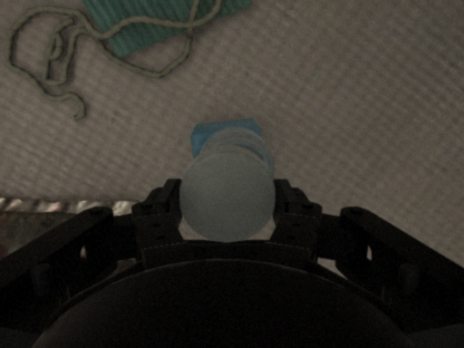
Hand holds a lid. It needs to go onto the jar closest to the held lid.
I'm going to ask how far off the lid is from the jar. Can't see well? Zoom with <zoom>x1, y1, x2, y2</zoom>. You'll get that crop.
<zoom>140, 70, 320, 250</zoom>
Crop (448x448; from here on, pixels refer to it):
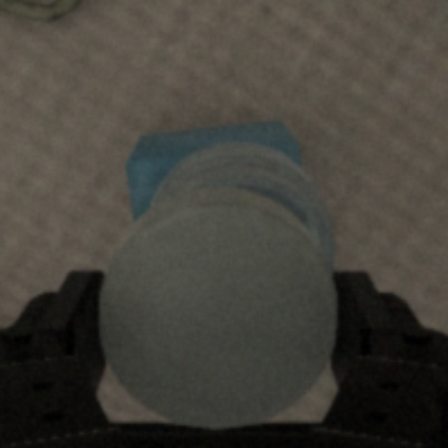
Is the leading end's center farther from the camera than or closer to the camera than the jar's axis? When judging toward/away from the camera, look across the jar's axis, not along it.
Farther
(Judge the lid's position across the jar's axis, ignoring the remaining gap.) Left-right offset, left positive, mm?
5.9 mm
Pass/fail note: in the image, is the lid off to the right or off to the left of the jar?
Off to the left
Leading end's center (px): (218,294)
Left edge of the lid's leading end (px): (107,302)
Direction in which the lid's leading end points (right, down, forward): [-0.02, -0.28, 0.96]
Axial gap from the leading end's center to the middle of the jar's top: 12.3 mm
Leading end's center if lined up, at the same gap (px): (243,284)
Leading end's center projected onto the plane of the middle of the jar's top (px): (217,277)
